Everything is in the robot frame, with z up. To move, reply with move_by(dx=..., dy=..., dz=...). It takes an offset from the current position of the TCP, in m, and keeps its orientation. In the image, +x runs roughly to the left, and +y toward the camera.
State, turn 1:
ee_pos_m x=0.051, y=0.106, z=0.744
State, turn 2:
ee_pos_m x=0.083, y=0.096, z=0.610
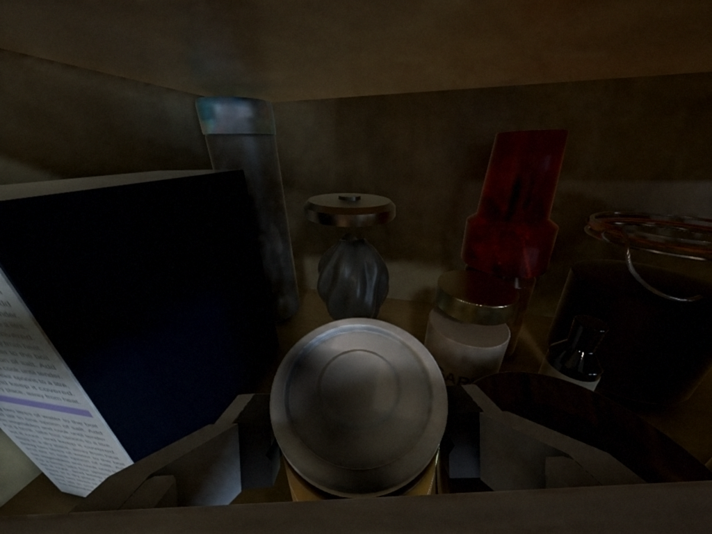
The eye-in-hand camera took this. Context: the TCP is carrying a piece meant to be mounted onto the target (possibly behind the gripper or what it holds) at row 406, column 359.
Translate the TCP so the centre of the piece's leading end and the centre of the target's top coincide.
move_by(dx=0.000, dy=0.000, dz=-0.007)
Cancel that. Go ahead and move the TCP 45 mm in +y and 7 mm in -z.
move_by(dx=0.000, dy=0.045, dz=-0.007)
